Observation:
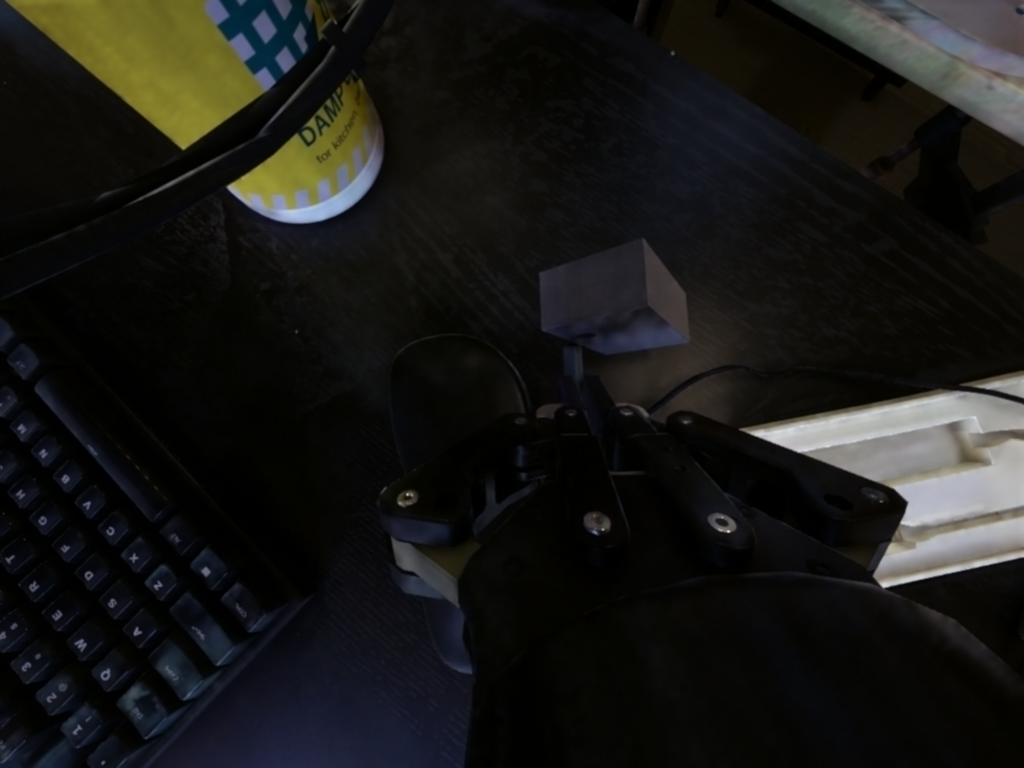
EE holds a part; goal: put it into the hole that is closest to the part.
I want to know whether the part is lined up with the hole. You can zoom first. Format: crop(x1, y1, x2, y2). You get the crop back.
crop(540, 310, 640, 410)
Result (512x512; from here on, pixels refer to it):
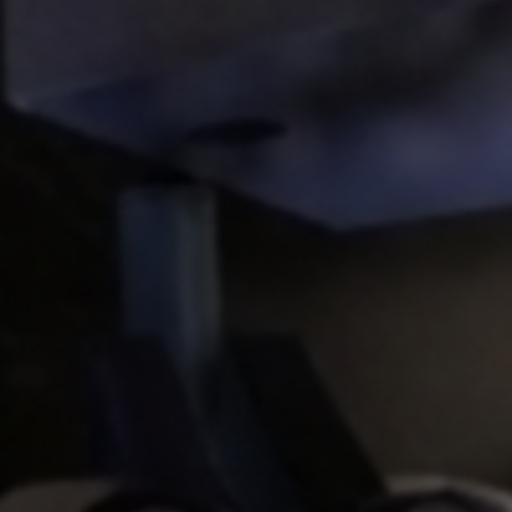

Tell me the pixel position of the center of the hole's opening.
(234, 133)

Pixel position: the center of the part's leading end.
(164, 176)

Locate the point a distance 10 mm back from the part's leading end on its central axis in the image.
(169, 276)

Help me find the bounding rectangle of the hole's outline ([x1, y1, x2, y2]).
[182, 119, 288, 146]

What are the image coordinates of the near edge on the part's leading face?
(162, 167)

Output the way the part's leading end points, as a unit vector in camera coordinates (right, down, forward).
[-0.03, -0.99, 0.11]

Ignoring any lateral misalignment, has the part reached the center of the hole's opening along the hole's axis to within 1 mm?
No

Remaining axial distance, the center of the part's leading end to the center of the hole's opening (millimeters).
3.0 mm

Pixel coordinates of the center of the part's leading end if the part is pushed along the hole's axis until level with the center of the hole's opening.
(162, 146)

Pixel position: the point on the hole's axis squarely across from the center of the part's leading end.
(236, 163)

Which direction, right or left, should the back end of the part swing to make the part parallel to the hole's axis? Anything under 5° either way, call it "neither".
neither

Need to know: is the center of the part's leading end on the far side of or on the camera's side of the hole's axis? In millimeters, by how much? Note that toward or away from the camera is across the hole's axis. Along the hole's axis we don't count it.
3.2 mm to the far side

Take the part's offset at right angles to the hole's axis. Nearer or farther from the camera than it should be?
farther

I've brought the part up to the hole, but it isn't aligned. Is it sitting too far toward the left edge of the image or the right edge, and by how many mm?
The left edge, 7.0 mm

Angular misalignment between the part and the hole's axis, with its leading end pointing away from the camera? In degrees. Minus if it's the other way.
-1.1
